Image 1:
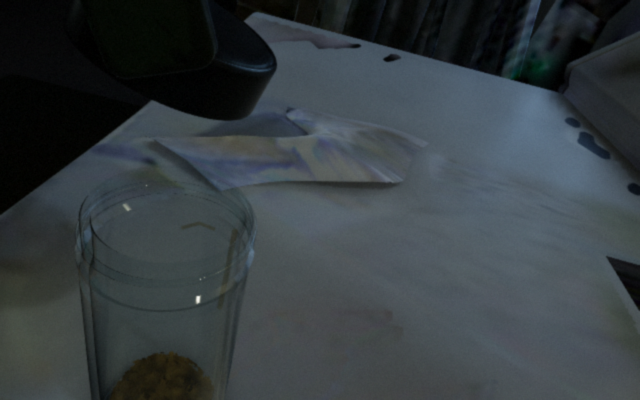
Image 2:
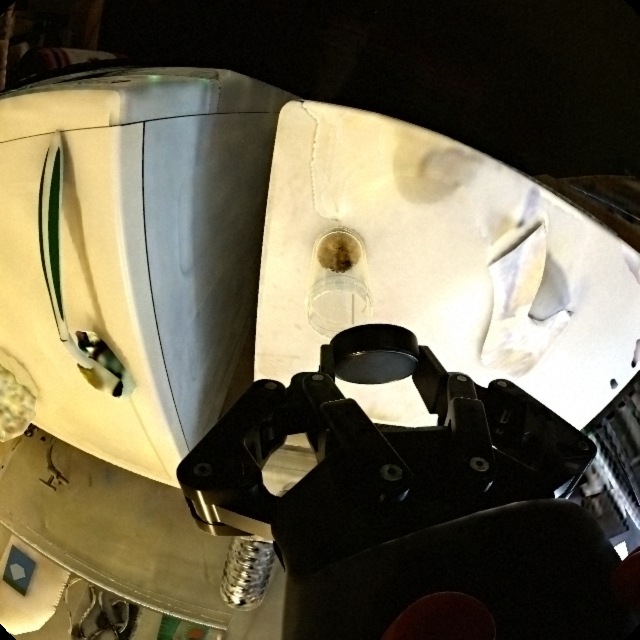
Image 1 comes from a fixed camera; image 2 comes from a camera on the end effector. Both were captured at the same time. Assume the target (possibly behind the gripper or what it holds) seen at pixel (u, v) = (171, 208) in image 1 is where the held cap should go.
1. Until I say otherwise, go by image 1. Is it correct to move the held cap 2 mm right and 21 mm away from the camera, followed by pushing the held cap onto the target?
No. That move goes the wrong way. Swing the held cap's tail end 20° left, pivoting on its leading end. Shift the held cap 2 mm right and 21 mm toward the camera. Then guide it straight on.
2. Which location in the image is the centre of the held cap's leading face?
[168, 62]
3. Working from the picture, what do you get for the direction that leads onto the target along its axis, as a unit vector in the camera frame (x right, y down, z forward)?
[-0.21, 0.79, 0.57]
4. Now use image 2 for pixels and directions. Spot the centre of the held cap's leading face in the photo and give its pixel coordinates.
[373, 346]
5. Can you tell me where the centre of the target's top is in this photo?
[338, 316]
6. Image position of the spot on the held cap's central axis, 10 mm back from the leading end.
[374, 362]
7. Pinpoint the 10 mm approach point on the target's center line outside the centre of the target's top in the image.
[338, 326]
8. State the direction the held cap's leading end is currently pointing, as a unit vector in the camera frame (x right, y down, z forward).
[0.03, -0.85, 0.52]
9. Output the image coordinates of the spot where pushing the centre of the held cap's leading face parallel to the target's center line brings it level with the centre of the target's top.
[370, 311]
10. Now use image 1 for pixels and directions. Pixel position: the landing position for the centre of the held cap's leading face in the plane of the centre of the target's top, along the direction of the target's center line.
[166, 165]
